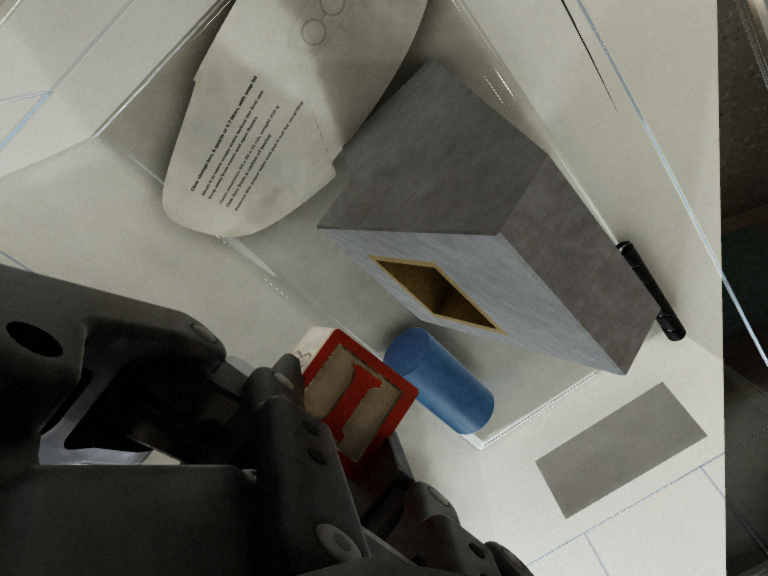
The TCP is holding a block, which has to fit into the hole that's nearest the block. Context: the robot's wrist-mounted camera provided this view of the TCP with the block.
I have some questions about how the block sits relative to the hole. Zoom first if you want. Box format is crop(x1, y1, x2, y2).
crop(300, 170, 580, 450)
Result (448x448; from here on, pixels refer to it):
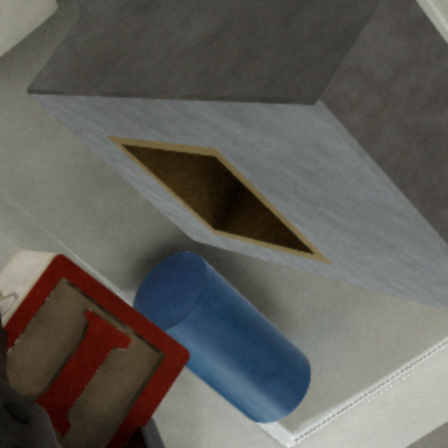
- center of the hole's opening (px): (214, 197)
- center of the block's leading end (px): (100, 296)
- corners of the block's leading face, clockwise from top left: (18, 247), (58, 250), (193, 353), (133, 333)
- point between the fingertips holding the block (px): (33, 398)
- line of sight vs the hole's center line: 74 degrees
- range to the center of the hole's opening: 17.2 cm
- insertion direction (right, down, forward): [0.55, -0.81, 0.23]
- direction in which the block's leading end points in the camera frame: [0.56, -0.79, 0.24]
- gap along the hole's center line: 29.7 mm
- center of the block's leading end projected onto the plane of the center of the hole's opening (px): (186, 166)
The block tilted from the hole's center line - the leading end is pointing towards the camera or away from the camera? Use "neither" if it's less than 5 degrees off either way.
neither
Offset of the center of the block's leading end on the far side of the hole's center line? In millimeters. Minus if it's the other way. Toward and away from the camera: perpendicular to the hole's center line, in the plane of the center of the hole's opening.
-7.6
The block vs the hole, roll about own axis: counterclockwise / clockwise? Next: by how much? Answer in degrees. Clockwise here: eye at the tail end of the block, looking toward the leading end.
15 degrees counterclockwise
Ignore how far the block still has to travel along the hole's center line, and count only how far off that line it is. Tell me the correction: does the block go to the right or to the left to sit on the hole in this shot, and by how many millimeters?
To the right, 7.8 millimeters
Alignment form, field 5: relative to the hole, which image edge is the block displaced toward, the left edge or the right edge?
Left edge
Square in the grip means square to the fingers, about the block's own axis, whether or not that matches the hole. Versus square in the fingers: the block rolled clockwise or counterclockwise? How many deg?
5 degrees clockwise
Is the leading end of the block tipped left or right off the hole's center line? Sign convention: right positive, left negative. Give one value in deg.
1
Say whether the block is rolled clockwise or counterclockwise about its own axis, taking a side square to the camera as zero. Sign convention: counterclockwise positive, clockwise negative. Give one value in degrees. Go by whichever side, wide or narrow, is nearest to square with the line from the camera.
-17
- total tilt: 1 degree
